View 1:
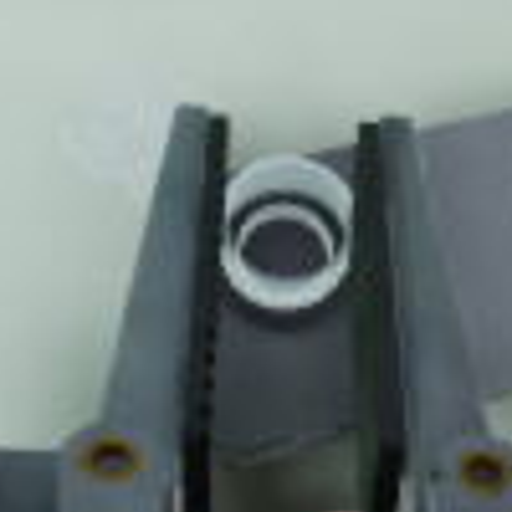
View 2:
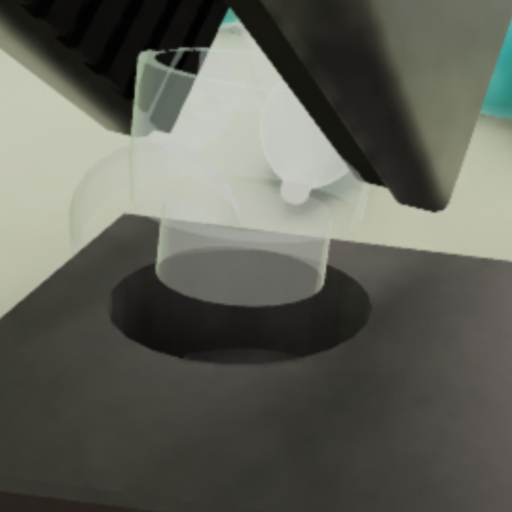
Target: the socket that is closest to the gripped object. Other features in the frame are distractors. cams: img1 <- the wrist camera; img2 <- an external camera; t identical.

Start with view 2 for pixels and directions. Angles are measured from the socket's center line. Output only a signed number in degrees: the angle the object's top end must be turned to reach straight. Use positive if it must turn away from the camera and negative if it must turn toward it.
-4
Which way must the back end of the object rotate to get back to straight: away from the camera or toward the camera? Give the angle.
Toward the camera, 4°
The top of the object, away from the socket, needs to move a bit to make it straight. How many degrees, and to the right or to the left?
3° to the left
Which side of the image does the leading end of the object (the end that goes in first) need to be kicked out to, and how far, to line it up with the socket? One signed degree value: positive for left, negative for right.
-3°
